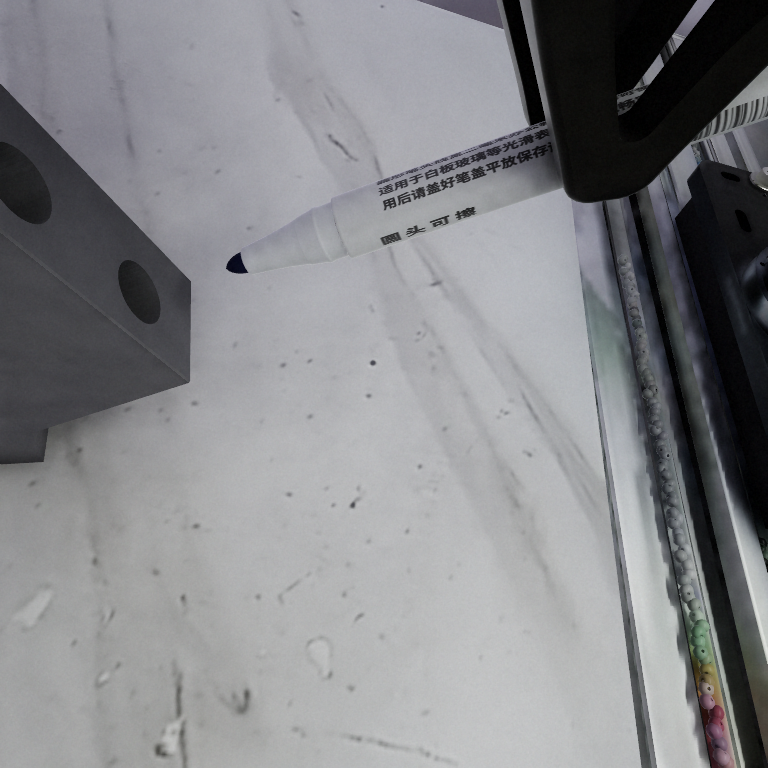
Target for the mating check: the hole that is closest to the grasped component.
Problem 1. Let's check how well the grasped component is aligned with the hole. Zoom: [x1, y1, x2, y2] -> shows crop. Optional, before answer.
[0, 0, 450, 450]
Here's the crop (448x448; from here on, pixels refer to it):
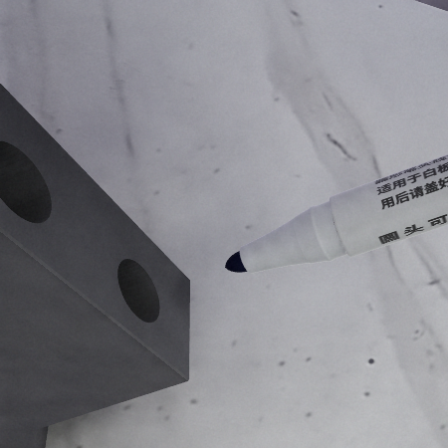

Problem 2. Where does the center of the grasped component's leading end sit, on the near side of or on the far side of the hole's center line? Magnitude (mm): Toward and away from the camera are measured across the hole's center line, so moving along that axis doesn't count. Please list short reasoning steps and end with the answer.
Leading end at (224, 267), hole at (139, 291)
Gap along the axis ≈ 23.6 mm
Pushed straight in, it lands at (131, 300)
Its miss has a component of 11.8 px to the near side
Scale that way ≈ 2.23 px/mm
Offset = 11.8 / 2.23 = 5.3 mm
Answer: near side, 5.3 mm

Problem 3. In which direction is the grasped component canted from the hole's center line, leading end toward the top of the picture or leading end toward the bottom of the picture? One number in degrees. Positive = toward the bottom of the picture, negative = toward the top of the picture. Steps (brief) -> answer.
Leading end at (224, 267)
30 mm back along its center line: (354, 222)
If it were straight, that would be at (353, 221)
The difference has a component of 0.9 px toward the bottom of the picture
At about 4.98 px/mm, that's 0.9 / 4.98 = 0.2 mm
Its tail end leans asin(0.2 / 30) = 0° that way
Answer: 0

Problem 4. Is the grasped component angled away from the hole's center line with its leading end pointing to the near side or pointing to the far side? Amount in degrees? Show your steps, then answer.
If it were straight, the grasped component would be seen about 69° from end-on
It's seen about 69° from end-on
Its tail end leans 69 - 69 = 0°
Answer: 0°

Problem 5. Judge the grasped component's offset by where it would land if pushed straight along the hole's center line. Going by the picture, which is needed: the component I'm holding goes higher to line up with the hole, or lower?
higher

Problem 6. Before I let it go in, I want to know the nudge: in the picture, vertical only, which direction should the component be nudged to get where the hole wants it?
Up

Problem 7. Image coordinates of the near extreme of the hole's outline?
(123, 296)

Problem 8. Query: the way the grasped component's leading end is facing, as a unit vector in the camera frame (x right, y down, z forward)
[-0.94, 0.28, 0.19]

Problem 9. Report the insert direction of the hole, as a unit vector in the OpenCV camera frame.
[-0.94, 0.28, 0.19]

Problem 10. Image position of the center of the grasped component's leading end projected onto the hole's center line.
(230, 258)
